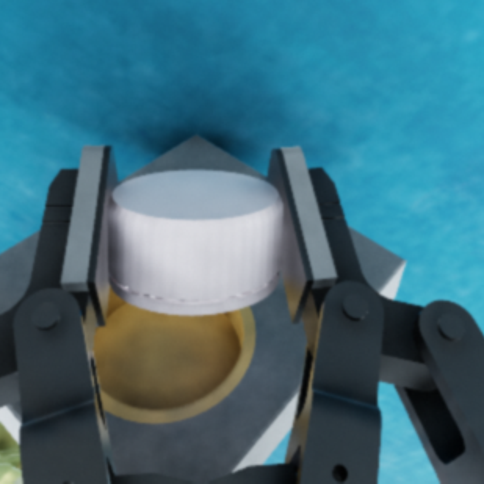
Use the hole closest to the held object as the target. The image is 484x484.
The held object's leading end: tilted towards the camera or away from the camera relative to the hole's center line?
Towards

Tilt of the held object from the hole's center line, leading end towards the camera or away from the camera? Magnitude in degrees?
26 degrees towards

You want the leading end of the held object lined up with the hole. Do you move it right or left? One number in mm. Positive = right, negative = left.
-8

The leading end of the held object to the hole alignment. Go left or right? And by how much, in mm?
8 mm left

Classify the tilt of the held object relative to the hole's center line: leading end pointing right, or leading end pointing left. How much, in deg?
1 degree left

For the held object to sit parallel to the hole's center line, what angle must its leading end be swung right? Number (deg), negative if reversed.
1

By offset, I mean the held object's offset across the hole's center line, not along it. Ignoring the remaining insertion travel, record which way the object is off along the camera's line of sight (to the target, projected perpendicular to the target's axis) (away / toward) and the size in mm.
Toward, 12 mm

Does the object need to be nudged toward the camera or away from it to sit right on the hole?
Away from it

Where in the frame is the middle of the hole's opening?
(164, 330)

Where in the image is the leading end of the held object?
(195, 274)

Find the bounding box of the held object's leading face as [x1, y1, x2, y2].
[109, 242, 279, 317]

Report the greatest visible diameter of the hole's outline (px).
164

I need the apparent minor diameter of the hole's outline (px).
141

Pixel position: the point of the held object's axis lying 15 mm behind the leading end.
(196, 215)

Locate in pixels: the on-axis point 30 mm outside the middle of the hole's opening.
(161, 262)

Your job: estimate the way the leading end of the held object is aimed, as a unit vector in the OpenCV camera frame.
[-0.03, 0.99, 0.16]

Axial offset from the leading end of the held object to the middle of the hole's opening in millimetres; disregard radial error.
39 mm

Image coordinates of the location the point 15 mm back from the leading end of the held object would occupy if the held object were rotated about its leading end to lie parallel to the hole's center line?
(196, 231)

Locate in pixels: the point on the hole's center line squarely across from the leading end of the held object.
(161, 239)

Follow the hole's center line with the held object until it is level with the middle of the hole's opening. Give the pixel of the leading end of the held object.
(194, 365)
